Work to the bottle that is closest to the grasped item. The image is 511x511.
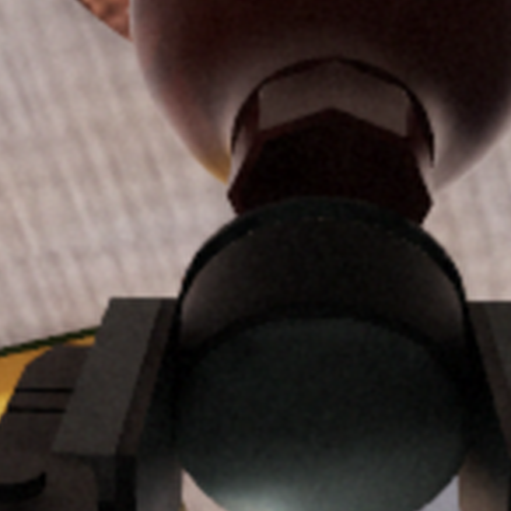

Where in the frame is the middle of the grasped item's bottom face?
(322,314)

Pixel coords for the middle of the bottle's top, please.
(329,199)

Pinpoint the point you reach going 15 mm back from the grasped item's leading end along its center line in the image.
(320,414)

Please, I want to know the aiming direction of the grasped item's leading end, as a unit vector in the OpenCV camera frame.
[0.03, -0.53, 0.85]

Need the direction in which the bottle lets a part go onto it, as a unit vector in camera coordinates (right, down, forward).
[0.06, -0.45, 0.89]

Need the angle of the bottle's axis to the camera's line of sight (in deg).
30°

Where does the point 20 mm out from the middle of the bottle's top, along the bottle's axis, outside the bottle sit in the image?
(324,294)

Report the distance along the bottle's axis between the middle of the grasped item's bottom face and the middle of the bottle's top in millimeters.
23.5 mm

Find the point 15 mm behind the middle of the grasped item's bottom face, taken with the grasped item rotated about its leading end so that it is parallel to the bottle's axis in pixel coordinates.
(317,404)

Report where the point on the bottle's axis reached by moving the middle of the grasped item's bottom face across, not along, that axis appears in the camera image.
(323,312)

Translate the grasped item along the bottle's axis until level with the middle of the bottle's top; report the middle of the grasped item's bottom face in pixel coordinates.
(328,200)

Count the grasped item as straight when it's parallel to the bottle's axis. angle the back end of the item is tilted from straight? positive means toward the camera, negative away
-5°

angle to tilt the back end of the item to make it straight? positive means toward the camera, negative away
+5°
